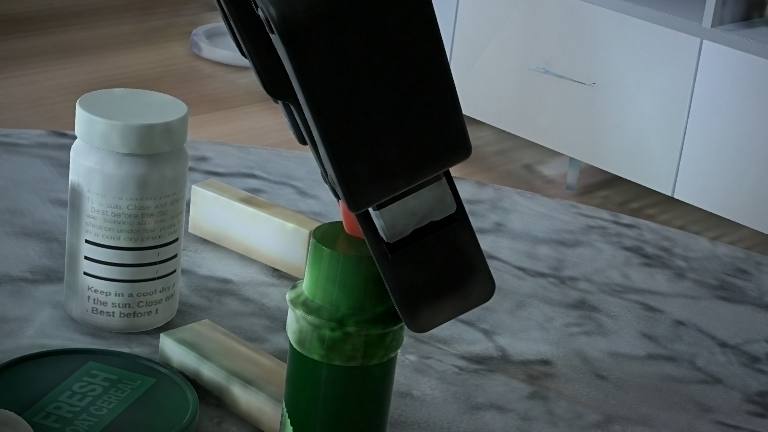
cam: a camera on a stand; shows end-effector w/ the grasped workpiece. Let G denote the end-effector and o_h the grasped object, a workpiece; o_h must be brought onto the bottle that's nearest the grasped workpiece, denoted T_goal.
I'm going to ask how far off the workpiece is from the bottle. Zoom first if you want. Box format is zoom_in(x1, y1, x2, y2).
zoom_in(260, 110, 520, 370)
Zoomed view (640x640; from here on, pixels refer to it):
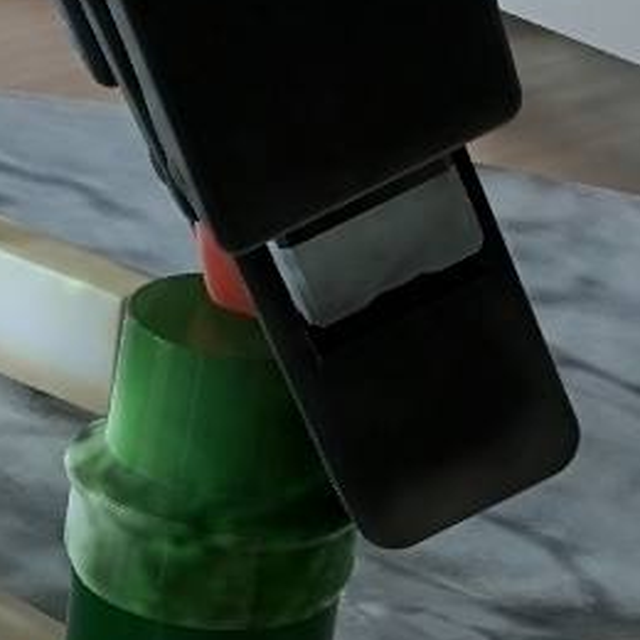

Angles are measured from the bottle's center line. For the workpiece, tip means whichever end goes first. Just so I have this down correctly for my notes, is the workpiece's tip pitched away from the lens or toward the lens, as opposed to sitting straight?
Away

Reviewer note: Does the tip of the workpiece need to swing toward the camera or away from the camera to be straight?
The tip needs to swing 2° toward the camera.

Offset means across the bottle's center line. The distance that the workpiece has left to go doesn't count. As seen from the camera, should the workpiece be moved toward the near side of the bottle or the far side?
near

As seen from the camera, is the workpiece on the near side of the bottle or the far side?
far

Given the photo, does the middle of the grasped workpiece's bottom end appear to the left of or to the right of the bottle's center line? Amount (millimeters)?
7.9 mm right

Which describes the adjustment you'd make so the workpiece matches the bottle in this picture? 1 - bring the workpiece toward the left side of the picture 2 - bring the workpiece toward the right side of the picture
1

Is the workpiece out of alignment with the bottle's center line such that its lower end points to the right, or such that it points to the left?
Right

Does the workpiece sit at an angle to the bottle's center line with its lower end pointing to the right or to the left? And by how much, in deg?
15 degrees right
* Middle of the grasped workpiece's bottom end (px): (333, 268)
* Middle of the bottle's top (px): (239, 314)
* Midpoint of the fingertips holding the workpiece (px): (436, 439)
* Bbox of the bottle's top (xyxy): [127, 271, 351, 359]
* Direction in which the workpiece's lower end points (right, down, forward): [0.14, 0.91, 0.39]
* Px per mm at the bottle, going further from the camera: 4.2
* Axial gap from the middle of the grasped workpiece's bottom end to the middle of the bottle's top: 3.9 mm
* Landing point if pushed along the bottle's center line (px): (328, 308)
